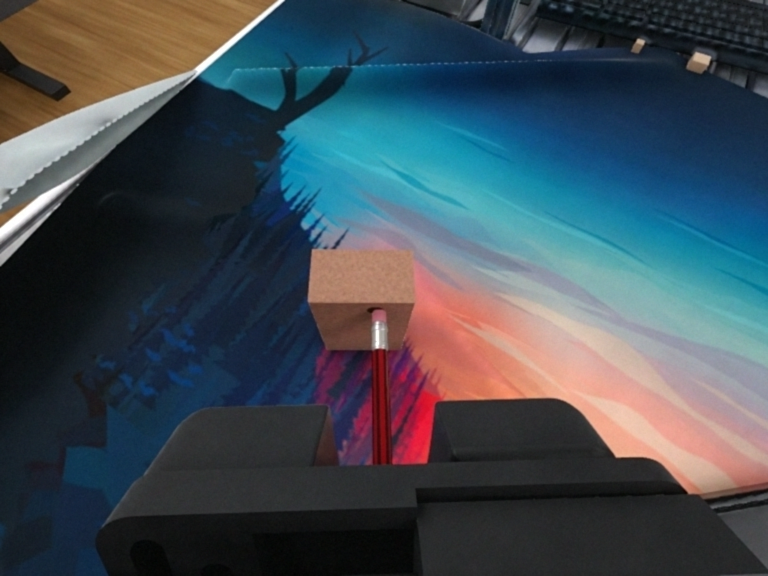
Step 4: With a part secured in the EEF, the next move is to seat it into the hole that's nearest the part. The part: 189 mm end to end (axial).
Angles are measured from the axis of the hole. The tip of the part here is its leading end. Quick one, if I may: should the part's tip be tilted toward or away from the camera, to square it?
Toward
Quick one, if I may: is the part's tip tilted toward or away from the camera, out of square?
Away
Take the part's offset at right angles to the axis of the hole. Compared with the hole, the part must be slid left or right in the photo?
Left
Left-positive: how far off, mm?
-2.0 mm
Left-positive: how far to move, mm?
2.0 mm
